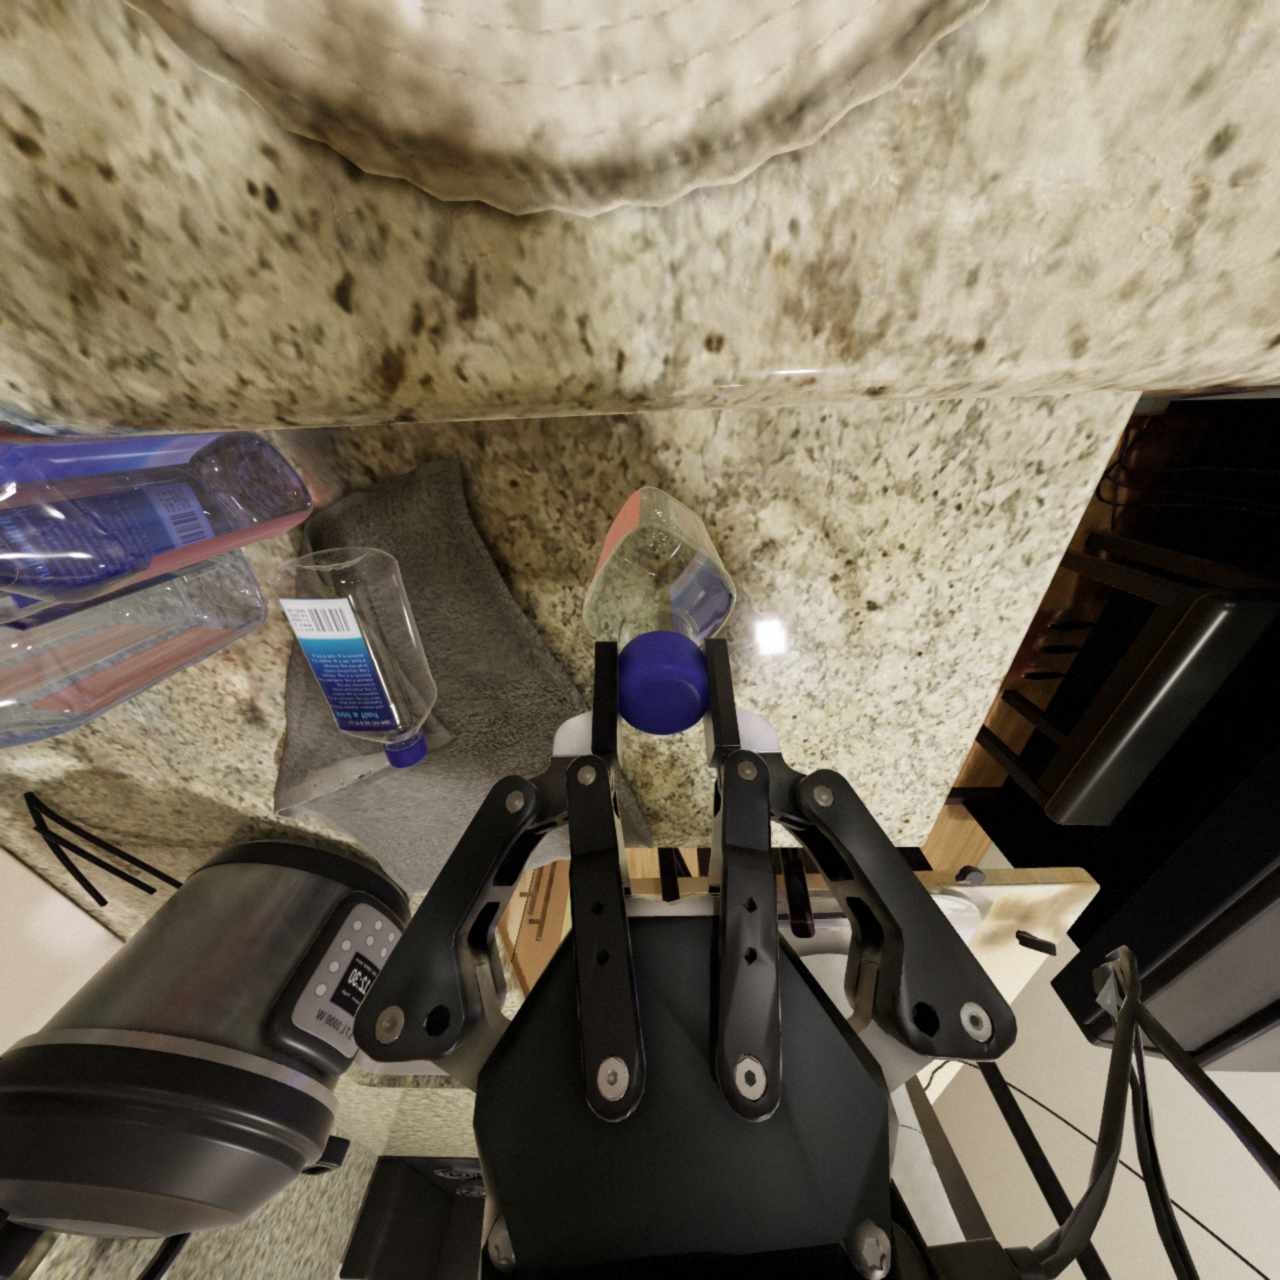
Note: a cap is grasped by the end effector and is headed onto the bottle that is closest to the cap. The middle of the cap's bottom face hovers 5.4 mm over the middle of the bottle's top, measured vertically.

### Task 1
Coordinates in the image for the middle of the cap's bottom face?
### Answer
(660, 667)

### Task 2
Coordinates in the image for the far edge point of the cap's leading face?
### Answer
(662, 701)

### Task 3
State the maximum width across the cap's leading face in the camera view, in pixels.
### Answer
89 px

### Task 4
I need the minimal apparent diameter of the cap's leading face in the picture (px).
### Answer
71 px

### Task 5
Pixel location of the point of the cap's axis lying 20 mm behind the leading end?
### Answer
(663, 705)

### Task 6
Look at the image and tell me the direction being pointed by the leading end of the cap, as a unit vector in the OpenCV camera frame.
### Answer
[0.01, -0.53, 0.85]

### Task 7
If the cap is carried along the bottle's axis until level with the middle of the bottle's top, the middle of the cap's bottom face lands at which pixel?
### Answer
(660, 659)

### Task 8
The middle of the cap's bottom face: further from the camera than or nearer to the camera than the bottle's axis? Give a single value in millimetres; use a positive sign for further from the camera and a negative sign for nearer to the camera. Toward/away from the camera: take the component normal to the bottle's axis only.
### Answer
-0.3

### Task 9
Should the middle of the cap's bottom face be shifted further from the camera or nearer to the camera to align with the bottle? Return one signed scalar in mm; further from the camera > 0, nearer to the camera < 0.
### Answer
0.3

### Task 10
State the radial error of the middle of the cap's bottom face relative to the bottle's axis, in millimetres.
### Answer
0.3 mm
